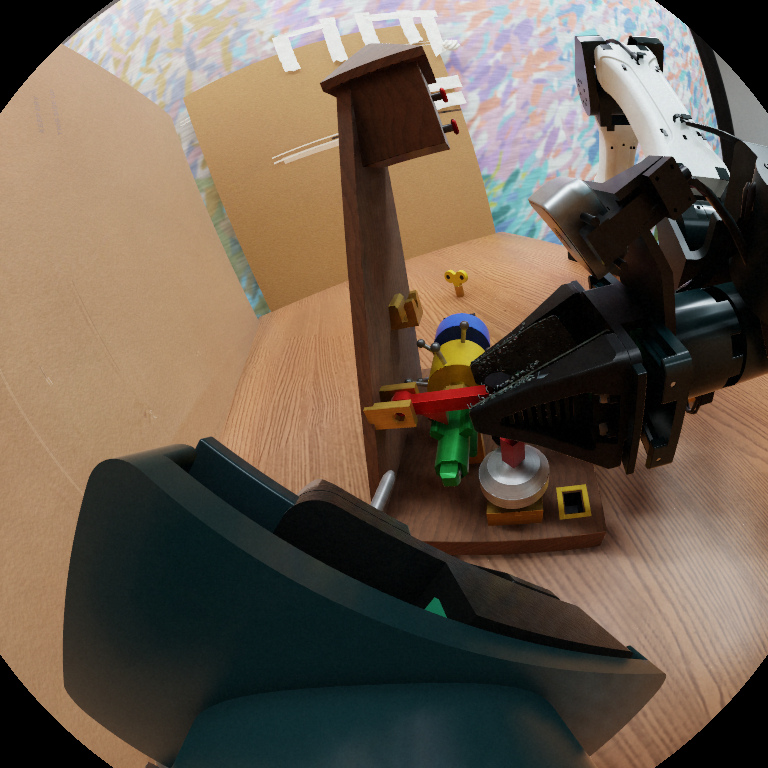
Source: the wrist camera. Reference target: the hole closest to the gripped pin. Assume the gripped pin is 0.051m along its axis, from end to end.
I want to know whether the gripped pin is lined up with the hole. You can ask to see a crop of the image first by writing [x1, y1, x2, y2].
[310, 390, 450, 530]
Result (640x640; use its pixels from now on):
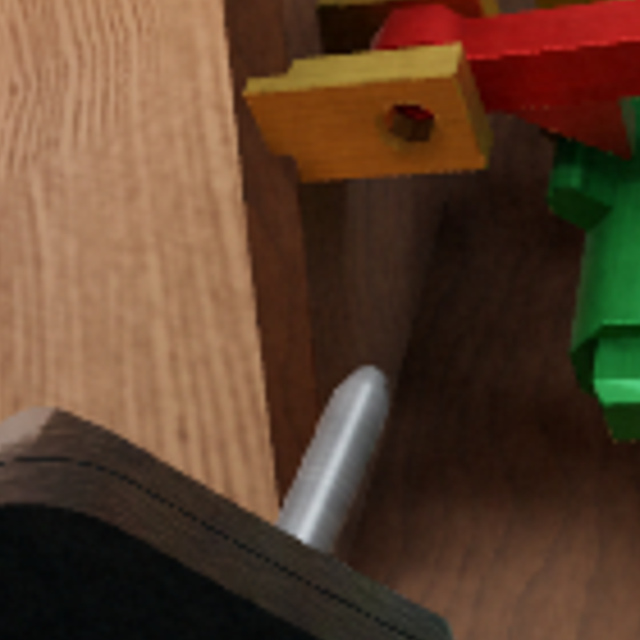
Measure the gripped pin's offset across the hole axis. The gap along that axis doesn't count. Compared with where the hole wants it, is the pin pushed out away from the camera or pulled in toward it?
Pulled in
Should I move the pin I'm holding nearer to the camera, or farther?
I should move it farther.
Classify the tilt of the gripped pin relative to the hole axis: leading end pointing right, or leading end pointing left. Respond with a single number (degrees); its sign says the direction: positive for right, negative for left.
6
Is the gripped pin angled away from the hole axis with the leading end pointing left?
No
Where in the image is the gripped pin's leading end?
x=372, y=374
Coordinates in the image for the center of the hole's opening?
x=409, y=128
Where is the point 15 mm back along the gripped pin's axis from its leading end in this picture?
x=324, y=488
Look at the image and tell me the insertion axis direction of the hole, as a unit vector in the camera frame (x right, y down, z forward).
[0.23, -0.60, 0.77]
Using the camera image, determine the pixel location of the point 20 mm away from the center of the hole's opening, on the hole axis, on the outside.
x=375, y=246
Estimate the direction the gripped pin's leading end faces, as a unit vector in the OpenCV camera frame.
[0.33, -0.57, 0.75]
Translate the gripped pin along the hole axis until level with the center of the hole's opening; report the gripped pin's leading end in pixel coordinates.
x=441, y=119
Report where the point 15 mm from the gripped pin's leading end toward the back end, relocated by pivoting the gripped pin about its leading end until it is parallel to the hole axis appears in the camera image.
x=339, y=492
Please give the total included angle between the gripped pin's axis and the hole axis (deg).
6
